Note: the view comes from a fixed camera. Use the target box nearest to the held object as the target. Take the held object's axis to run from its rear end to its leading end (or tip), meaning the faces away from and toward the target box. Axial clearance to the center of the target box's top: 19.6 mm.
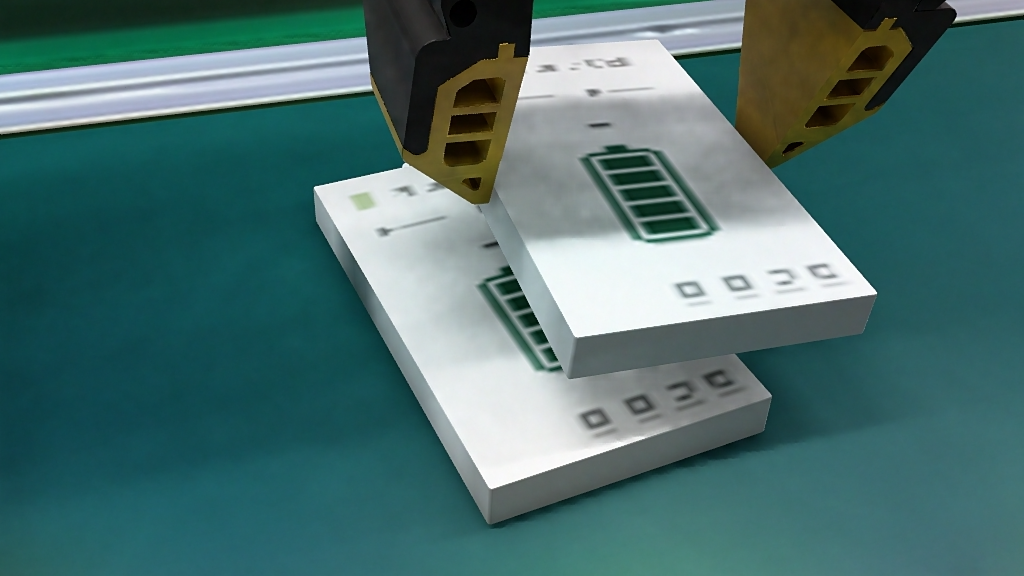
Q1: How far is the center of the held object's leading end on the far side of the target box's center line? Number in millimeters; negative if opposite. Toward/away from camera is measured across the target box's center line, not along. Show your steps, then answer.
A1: Leading end at (616, 199), target box at (520, 280)
Gap along the axis ≈ 19.6 mm
Pushed straight on, it lands at (610, 256)
Its miss has a component of 32.0 px away from the camera
Scale that way ≈ 2.17 px/mm
Offset = 32.0 / 2.17 = 14.7 mm
So: +14.7

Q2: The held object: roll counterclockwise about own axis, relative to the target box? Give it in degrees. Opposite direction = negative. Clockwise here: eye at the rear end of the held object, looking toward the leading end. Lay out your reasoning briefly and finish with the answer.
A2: Across its leading end, its midline runs from (482, 214) to (742, 186)
Matched to the target box, that would run from (488, 224) to (734, 177)
So it's rolled about 7° clockwise
So: -7

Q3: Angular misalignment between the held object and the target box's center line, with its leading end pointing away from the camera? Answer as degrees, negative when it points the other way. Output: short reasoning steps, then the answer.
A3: If it were straight, the held object would be seen about 56° from end-on
It's seen about 57° from end-on
Its rear end leans 57 - 56 = 1° away from the camera, so its leading end points towards the camera
So: -1

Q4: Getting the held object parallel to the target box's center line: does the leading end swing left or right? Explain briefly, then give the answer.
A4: Leading end at (616, 199)
10 mm back along its center line: (622, 169)
If it were straight, that would be at (620, 169)
The difference has a component of 2.2 px right
At about 3.7 px/mm, that's 2.2 / 3.7 = 0.6 mm
Its rear end leans asin(0.6 / 10) = 3° that way, so its leading end points left
So: Right

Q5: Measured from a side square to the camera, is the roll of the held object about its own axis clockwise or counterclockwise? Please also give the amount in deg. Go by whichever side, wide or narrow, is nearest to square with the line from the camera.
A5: Counterclockwise, 28°

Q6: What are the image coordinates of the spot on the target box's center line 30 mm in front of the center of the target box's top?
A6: (525, 191)

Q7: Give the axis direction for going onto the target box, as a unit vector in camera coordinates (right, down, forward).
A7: [-0.04, 0.78, 0.63]

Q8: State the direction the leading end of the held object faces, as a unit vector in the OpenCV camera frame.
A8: [-0.10, 0.78, 0.62]
